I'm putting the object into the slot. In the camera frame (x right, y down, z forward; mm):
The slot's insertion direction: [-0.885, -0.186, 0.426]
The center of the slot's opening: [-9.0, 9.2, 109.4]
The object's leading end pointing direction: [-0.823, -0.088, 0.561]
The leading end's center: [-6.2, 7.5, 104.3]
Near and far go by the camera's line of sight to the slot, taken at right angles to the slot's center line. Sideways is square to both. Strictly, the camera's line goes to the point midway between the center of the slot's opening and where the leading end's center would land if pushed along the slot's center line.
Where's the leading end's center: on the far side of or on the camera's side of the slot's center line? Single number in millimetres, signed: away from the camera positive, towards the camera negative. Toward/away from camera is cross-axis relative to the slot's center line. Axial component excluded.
-4
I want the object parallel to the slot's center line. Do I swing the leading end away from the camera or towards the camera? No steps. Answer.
towards
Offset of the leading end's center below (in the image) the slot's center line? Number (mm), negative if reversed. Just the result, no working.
-2
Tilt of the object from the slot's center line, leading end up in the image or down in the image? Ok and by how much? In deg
down, 4°
